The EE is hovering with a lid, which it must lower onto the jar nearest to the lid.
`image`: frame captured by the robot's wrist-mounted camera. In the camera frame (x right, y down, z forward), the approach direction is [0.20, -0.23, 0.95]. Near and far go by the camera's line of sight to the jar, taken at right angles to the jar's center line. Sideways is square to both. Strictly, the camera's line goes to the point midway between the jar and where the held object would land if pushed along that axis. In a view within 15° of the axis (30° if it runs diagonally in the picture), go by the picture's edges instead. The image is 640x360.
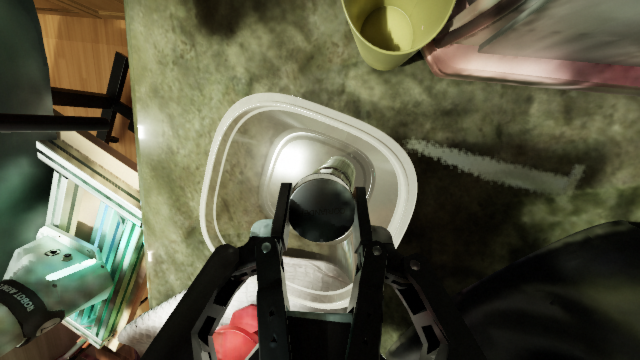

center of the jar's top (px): [326, 192]
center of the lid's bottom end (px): [321, 203]
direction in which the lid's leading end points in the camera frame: [0.00, -0.24, 0.97]
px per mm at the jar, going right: 1.2
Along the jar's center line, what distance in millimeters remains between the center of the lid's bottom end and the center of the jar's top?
Hard to tell at this size: probably 24 to 43 mm. A closer look would help.
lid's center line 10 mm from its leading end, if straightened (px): [318, 209]
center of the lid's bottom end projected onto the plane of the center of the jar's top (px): [328, 190]
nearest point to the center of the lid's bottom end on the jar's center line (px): [318, 206]
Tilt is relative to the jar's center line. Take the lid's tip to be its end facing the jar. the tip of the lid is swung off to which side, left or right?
left
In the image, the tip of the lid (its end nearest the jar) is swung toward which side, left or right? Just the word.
left
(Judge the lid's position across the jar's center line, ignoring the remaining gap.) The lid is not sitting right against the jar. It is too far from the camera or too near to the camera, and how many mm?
Too near to the camera, by 3 mm.
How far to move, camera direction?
3 mm away from the camera.
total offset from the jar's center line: 3 mm
